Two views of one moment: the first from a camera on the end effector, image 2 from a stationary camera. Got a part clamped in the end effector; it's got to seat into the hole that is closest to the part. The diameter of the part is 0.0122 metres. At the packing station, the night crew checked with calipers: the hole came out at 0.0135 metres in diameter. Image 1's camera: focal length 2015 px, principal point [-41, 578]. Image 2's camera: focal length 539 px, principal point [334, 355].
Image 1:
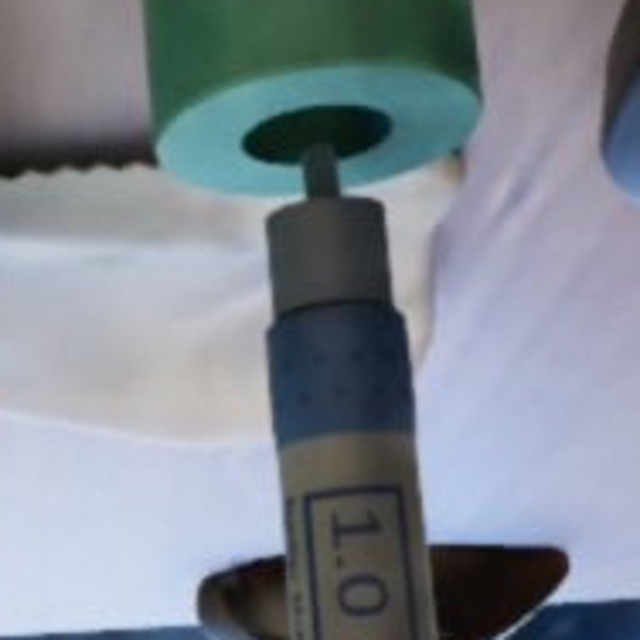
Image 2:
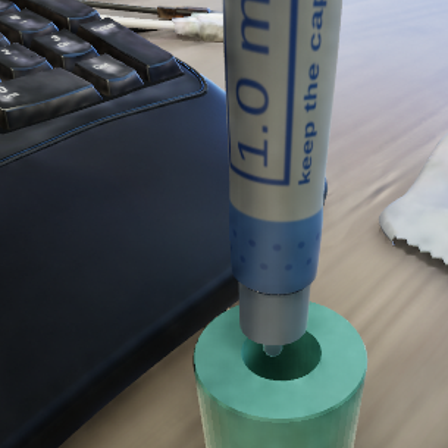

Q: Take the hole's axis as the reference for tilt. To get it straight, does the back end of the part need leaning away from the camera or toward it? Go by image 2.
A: Toward the camera
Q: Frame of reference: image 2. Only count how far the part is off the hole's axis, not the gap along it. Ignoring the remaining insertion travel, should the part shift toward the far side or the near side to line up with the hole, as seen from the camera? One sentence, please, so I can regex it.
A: It should shift toward the far side.
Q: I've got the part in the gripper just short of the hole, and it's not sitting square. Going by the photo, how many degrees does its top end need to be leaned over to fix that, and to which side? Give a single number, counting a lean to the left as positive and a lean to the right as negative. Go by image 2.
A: 2°
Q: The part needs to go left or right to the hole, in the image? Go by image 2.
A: Right
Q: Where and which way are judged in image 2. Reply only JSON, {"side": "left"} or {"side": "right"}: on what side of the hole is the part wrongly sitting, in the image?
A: {"side": "left"}
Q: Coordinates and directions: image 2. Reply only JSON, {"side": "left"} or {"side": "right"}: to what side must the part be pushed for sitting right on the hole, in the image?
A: {"side": "right"}
